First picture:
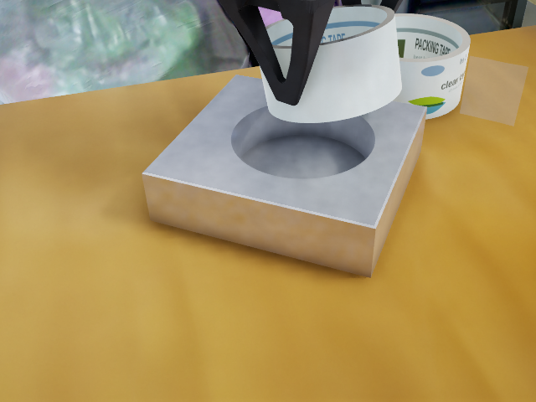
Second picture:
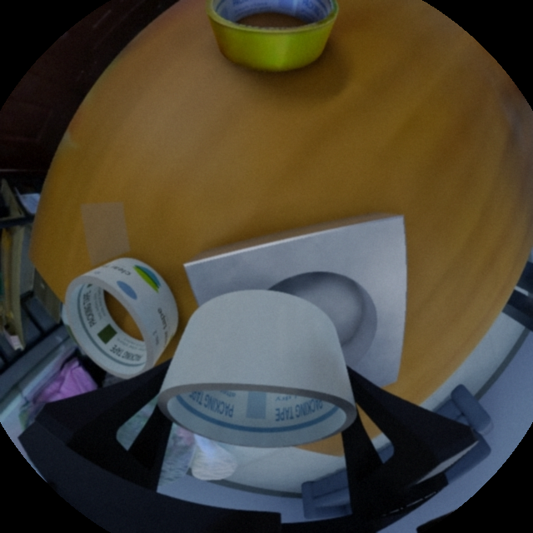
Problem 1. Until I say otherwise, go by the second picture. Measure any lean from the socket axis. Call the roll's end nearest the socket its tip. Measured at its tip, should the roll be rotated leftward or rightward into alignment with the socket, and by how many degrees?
Leftward, 3.9°
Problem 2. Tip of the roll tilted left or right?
Right
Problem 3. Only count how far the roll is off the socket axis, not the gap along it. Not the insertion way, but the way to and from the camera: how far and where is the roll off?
8 mm too close to the camera
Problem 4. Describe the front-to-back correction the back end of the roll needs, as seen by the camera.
Leaning toward the camera
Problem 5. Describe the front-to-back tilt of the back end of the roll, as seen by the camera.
Leaning away from the camera
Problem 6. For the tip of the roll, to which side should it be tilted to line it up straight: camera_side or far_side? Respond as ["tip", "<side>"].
["tip", "far_side"]
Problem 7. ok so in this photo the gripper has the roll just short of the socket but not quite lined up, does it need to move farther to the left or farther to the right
farther to the right
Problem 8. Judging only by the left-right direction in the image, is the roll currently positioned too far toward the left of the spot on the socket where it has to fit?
Yes
